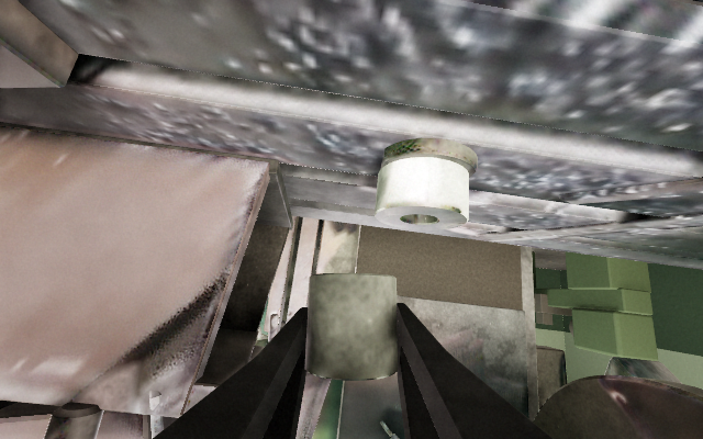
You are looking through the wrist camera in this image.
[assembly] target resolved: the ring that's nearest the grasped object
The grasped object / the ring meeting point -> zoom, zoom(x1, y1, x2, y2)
zoom(190, 29, 600, 439)
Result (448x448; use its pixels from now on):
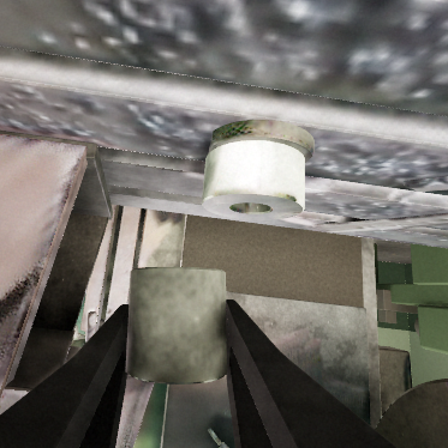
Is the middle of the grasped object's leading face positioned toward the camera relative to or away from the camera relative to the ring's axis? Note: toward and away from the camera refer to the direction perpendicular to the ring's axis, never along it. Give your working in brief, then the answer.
Leading end at (177, 270), ring at (250, 208)
Gap along the axis ≈ 28.2 mm
Pushed straight on, it lands at (186, 196)
Its miss has a component of 7.4 px toward the camera
Scale that way ≈ 0.7 px/mm
Offset = 7.4 / 0.7 = 10.6 mm
Answer: toward
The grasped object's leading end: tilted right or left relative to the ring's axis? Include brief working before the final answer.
Leading end at (177, 270)
30 mm back along its center line: (176, 361)
If it were straight, that would be at (168, 360)
The difference has a component of 8.5 px right
At about 2.96 px/mm, that's 8.5 / 2.96 = 2.9 mm
Its tail end leans asin(2.9 / 30) = 6° that way, so its leading end points left
Answer: left
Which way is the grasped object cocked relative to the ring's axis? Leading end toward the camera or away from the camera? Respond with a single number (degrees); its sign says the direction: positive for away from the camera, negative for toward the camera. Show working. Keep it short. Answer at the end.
Leading end at (177, 270)
30 mm back along its center line: (176, 361)
If it were straight, that would be at (168, 360)
The difference has a component of 0.1 px toward the camera
At about 0.74 px/mm, that's 0.1 / 0.74 = 0.1 mm
Its tail end leans asin(0.1 / 30) = 0° that way
Answer: 0
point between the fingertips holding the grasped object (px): (177, 315)
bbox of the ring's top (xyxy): [201, 193, 304, 220]
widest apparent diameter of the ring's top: 103 px
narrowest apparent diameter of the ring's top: 27 px
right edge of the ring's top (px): (303, 213)
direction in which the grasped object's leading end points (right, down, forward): [0.02, -0.96, 0.26]
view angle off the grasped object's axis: 86°
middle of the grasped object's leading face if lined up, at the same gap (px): (246, 279)
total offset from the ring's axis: 27.7 mm
